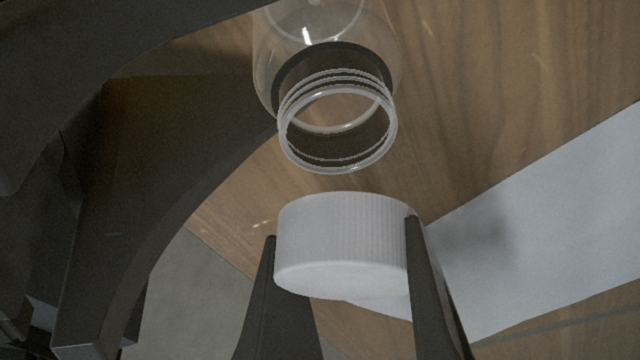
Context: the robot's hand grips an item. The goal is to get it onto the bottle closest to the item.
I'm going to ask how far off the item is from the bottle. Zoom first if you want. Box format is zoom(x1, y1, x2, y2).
zoom(200, 20, 540, 360)
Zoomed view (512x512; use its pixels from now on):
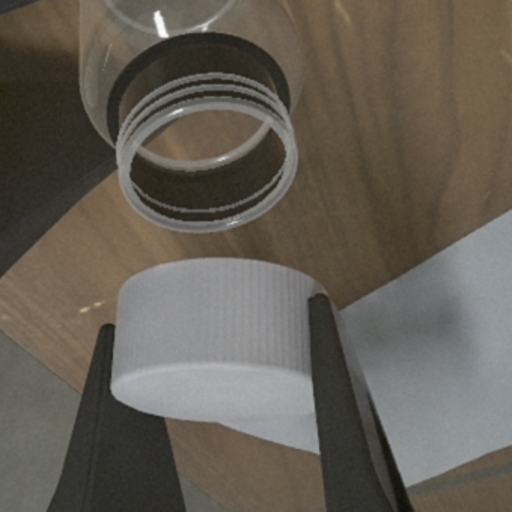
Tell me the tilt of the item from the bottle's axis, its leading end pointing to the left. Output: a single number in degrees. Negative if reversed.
-9
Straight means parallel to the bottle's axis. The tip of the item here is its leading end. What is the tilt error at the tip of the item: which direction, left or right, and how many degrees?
Right, 9°
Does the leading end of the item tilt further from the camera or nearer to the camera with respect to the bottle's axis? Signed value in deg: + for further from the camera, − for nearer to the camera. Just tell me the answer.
-13
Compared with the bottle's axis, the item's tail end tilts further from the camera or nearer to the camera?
further
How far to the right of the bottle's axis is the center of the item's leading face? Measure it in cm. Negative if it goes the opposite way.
-0.21
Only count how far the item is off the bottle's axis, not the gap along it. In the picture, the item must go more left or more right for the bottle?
More right
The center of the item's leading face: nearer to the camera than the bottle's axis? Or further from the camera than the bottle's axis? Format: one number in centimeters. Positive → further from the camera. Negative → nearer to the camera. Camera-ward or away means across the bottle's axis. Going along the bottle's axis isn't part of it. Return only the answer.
1.27
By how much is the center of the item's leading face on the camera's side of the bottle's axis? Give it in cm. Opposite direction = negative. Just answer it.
-1.27
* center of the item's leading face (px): [216, 297]
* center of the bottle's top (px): [209, 175]
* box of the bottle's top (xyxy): [118, 101, 298, 235]
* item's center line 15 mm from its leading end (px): [215, 380]
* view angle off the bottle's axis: 44°
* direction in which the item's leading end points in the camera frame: [0.04, -0.89, 0.45]
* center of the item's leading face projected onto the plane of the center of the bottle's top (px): [205, 223]
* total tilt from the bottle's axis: 16°
